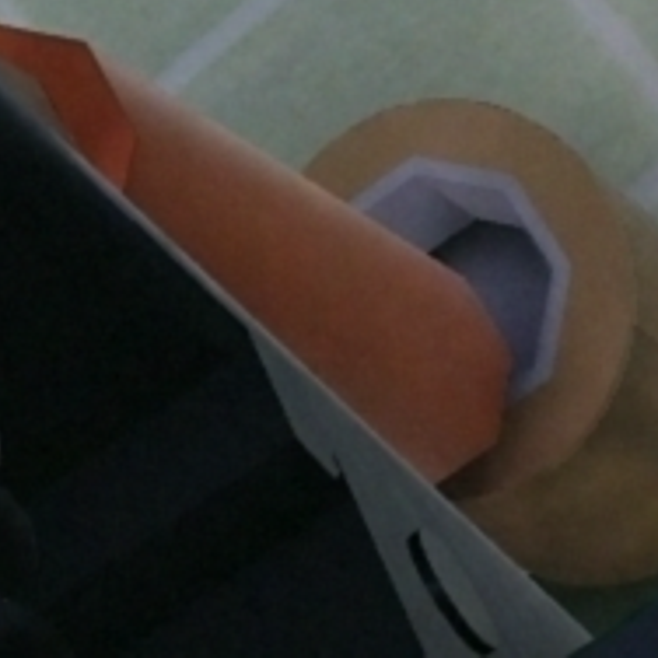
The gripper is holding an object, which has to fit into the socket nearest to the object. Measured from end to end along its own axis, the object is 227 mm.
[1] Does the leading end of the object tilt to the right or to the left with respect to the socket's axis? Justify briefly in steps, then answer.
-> Leading end at (405, 373)
30 mm back along its center line: (269, 302)
If it were straight, that would be at (244, 275)
The difference has a component of 21.3 px to the right
At about 13.24 px/mm, that's 21.3 / 13.24 = 1.6 mm
Its back end leans asin(1.6 / 30) = 3° that way, so its leading end points to the left
Answer: left
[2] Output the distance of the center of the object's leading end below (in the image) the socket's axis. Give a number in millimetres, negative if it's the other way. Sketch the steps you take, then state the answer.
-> Leading end at (405, 373), socket at (436, 293)
Gap along the axis ≈ 3.9 mm
Pushed straight in, it lands at (424, 384)
Its miss has a component of 88.2 px toward the bottom of the picture
Scale that way ≈ 12.98 px/mm
Offset = 88.2 / 12.98 = 6.8 mm
Answer: 6.8
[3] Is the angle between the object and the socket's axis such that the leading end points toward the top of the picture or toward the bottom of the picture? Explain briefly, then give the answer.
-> Leading end at (405, 373)
30 mm back along its center line: (269, 302)
If it were straight, that would be at (244, 275)
The difference has a component of 30.5 px toward the bottom of the picture
At about 14.44 px/mm, that's 30.5 / 14.44 = 2.1 mm
Its back end leans asin(2.1 / 30) = 4° that way, so its leading end points toward the top of the picture
Answer: up
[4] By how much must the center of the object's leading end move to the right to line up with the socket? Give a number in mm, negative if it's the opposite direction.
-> 1.9
